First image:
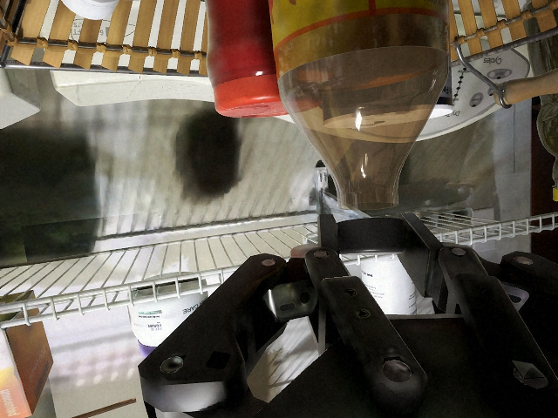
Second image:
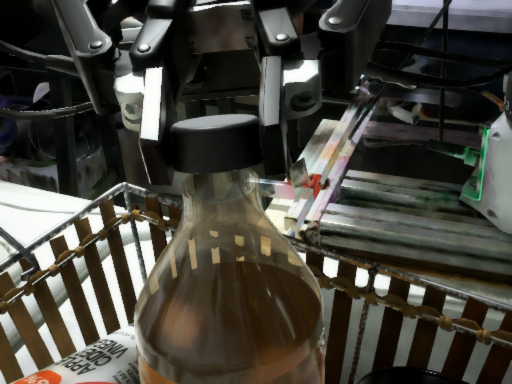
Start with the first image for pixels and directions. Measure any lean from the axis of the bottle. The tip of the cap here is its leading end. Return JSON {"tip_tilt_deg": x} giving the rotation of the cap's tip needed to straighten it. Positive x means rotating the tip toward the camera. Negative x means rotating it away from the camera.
{"tip_tilt_deg": 18}

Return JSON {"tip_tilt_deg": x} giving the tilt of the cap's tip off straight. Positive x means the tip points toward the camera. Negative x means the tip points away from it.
{"tip_tilt_deg": -18}
